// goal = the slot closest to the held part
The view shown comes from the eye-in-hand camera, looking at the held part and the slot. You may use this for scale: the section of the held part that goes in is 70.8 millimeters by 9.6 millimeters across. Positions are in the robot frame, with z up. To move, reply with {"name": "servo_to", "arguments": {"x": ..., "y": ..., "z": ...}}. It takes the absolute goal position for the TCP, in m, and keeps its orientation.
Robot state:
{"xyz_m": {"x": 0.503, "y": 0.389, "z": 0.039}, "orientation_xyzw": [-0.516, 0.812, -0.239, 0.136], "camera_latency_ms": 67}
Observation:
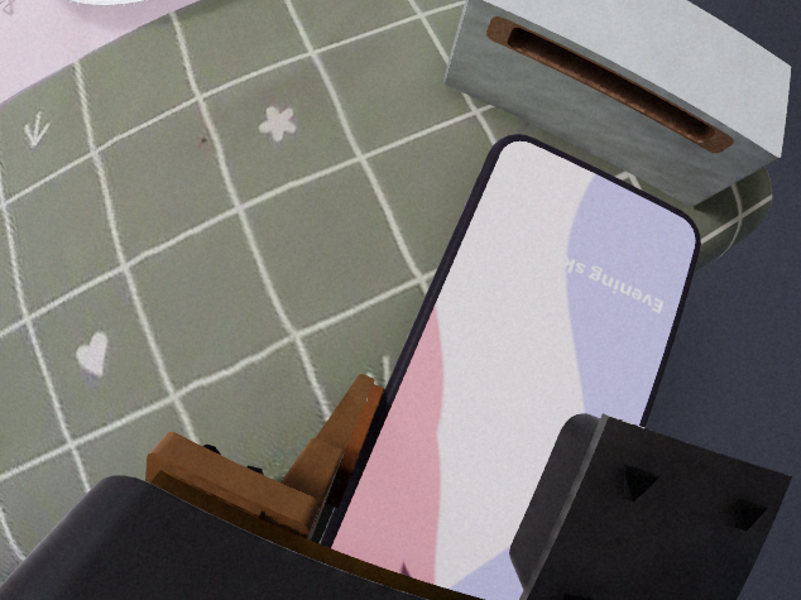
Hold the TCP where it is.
{"name": "servo_to", "arguments": {"x": 0.503, "y": 0.389, "z": 0.039}}
